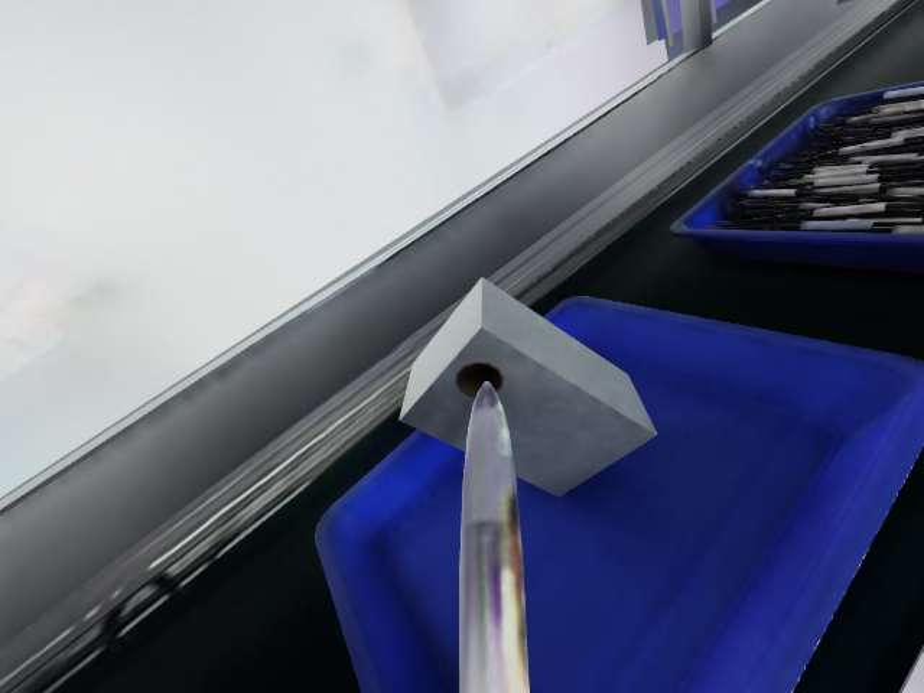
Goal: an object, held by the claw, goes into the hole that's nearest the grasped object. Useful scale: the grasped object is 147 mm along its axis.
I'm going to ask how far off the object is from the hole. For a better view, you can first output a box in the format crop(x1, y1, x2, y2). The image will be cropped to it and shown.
crop(420, 320, 620, 520)
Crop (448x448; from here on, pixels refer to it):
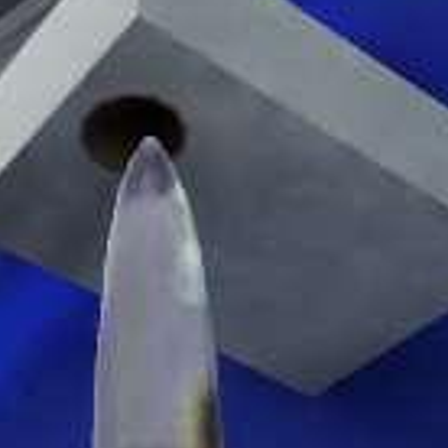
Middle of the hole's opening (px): (133, 135)
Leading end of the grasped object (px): (150, 140)
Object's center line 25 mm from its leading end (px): (152, 247)
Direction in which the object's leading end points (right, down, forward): [0.04, -0.51, 0.86]
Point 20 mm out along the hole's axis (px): (132, 223)
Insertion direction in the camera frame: [0.05, -0.59, 0.81]
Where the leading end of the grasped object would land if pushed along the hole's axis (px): (149, 127)
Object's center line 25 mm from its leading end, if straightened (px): (151, 258)
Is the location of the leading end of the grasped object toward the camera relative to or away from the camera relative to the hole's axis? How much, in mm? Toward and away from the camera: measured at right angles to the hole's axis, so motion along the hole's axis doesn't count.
2 mm toward
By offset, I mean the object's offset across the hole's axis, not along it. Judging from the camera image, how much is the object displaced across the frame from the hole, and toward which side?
3 mm toward the right
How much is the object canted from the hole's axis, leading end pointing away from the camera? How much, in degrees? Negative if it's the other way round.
5
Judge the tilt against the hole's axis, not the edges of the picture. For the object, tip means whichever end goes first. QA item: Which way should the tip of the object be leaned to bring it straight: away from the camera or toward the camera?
The tip should be leaned 5° toward the camera.
